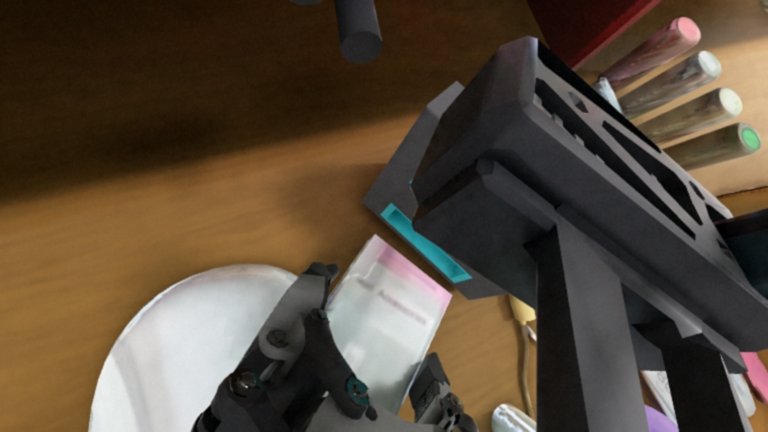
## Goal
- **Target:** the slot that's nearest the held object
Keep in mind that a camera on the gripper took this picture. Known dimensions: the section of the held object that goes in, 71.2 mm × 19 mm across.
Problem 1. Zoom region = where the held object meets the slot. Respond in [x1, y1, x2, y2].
[300, 170, 520, 390]
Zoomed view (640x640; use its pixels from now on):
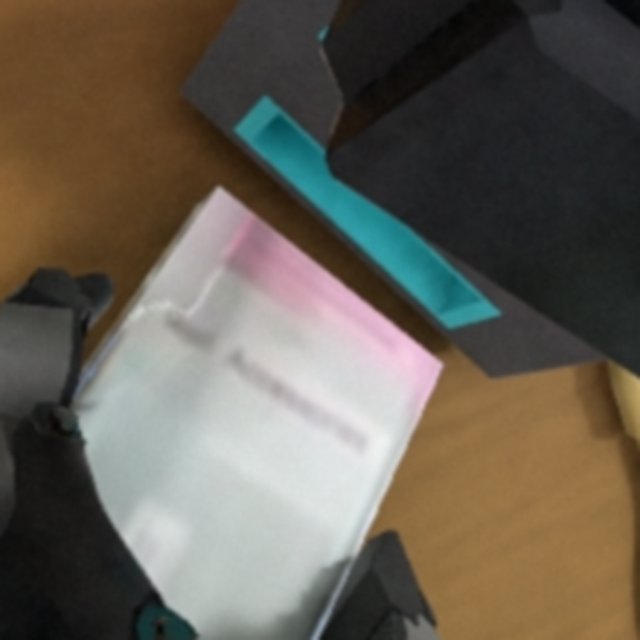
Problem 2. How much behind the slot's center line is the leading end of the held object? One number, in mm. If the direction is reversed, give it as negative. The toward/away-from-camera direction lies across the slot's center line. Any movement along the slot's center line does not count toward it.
+1.9
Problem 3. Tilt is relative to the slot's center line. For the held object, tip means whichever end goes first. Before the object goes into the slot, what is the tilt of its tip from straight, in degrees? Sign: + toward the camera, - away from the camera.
+5°
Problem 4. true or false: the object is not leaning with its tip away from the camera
true
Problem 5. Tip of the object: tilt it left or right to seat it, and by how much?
Right by 4°
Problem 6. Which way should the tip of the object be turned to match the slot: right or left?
Right
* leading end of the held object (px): [316, 282]
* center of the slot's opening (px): [361, 217]
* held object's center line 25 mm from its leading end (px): [265, 365]
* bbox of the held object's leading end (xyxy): [197, 185, 443, 368]
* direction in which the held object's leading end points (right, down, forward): [0.53, -0.71, 0.46]
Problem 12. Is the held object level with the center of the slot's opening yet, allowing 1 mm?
no
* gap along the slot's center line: 22.7 mm
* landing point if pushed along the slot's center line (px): [359, 220]
